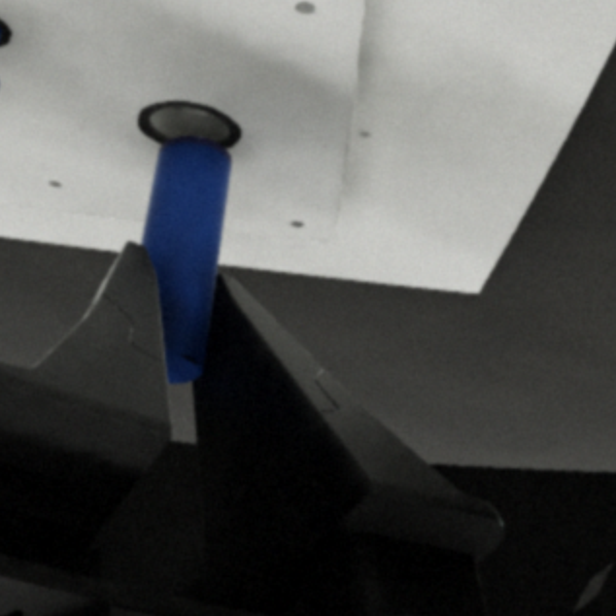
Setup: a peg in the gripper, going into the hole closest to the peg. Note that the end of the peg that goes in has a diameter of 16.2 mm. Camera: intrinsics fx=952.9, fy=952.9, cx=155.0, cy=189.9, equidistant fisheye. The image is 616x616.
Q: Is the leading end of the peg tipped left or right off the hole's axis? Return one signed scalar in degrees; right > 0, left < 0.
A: -0.4
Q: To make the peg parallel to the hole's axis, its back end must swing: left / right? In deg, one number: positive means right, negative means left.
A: -0.4
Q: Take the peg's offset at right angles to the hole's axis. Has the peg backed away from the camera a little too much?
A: Yes
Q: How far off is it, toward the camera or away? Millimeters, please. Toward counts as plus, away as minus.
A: -8 mm
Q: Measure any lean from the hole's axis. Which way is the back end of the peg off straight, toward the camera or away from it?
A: Toward the camera, by 9.4°.
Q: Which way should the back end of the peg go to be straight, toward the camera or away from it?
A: Away from the camera, by 9.4°.
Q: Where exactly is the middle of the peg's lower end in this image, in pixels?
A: (195, 156)
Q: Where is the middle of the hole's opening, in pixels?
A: (189, 127)
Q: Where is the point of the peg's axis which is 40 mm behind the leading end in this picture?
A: (167, 321)
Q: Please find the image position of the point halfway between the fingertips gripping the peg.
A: (178, 273)
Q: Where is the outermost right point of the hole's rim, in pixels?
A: (229, 135)
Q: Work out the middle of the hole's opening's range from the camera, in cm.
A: 20.0 cm
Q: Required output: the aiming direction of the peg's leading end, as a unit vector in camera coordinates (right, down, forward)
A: [0.16, -0.82, 0.55]
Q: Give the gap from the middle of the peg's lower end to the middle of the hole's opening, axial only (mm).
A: 2 mm
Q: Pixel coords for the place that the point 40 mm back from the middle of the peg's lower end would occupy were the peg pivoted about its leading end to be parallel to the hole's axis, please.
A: (163, 333)
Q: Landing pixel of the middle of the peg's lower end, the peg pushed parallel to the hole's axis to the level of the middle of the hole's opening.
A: (196, 147)
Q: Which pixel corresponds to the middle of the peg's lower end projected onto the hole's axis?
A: (187, 137)
